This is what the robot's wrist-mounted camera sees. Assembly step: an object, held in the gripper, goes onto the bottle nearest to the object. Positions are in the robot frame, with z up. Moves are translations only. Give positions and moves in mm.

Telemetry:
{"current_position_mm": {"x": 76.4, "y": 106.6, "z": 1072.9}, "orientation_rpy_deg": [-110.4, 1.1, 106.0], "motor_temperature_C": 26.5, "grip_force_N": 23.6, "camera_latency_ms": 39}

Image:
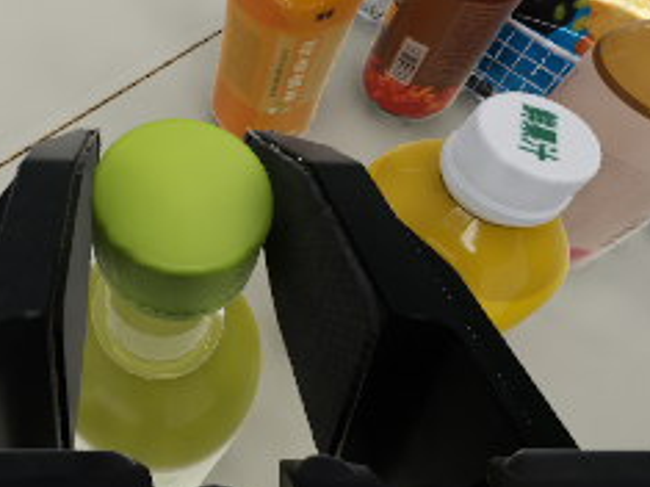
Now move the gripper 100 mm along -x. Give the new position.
{"x": -23.6, "y": 106.6, "z": 1072.9}
